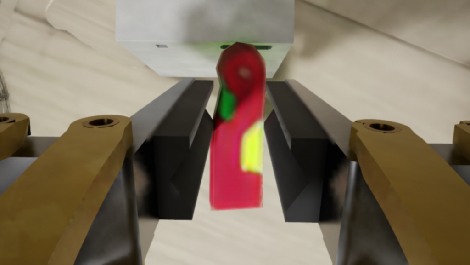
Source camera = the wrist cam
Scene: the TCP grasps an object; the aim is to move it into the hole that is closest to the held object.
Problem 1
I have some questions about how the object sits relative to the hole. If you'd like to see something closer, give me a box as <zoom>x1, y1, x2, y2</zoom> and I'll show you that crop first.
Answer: <zoom>120, 30, 350, 260</zoom>
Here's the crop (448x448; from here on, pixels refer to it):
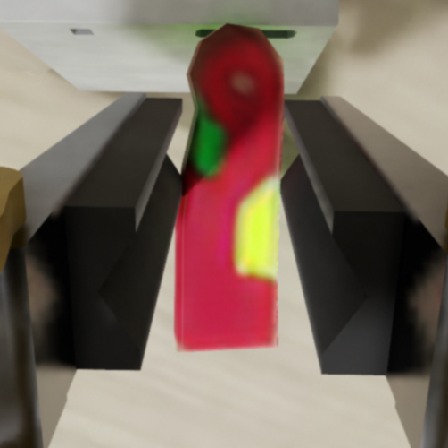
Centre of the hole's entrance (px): [245, 33]
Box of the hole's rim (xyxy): [195, 29, 297, 38]
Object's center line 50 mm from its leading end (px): [231, 258]
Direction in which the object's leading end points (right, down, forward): [0.03, -0.98, -0.21]
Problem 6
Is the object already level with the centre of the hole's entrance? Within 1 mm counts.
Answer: Yes
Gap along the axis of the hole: 0.8 mm
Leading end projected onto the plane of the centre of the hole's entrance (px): [238, 20]
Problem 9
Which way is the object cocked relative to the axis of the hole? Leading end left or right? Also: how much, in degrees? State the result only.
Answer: Right, 1 degree
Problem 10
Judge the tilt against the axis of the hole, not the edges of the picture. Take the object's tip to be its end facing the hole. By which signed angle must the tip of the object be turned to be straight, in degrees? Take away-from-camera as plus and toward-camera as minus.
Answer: +13°
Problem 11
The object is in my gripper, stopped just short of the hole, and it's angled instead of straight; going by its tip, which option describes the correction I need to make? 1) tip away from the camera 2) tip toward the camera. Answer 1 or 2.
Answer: 1
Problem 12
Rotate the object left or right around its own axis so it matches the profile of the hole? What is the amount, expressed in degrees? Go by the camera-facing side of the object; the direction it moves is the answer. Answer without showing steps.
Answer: Left, 13 degrees
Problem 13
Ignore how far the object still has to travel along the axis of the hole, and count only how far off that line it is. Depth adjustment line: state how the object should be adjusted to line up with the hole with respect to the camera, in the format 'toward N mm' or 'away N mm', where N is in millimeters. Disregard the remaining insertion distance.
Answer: away 10.0 mm
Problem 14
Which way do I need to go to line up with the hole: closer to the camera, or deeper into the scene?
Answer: Deeper into the scene.
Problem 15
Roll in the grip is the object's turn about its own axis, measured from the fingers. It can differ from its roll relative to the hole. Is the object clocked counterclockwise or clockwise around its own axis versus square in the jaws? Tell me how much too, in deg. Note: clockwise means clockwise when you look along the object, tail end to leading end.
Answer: Clockwise, 13 degrees
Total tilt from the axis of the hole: 13 degrees
